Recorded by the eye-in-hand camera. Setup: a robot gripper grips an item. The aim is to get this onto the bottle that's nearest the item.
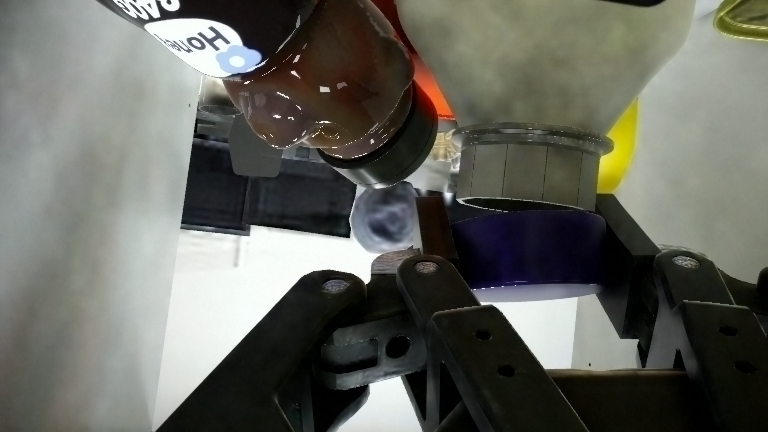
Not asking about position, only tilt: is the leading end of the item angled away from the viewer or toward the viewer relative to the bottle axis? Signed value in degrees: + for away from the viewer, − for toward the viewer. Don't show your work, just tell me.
8
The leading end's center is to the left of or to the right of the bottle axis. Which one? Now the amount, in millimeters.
0.3 mm left
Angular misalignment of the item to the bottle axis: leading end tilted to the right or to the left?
left
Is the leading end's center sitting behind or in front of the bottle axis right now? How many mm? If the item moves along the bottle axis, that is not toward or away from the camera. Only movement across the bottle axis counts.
Hard to tell from this view: probably between 9.0 mm in front and 3.0 mm behind. A closer look or another angle would help.
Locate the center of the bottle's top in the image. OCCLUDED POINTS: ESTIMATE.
[523, 207]
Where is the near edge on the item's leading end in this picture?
[519, 208]
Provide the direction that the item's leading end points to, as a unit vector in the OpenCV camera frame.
[-0.02, -0.97, 0.24]
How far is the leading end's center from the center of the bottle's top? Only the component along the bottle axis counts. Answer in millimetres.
5.4 mm
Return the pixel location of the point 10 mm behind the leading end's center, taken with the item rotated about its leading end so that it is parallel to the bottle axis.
[516, 266]
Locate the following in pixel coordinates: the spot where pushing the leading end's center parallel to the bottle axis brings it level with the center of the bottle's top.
[522, 206]
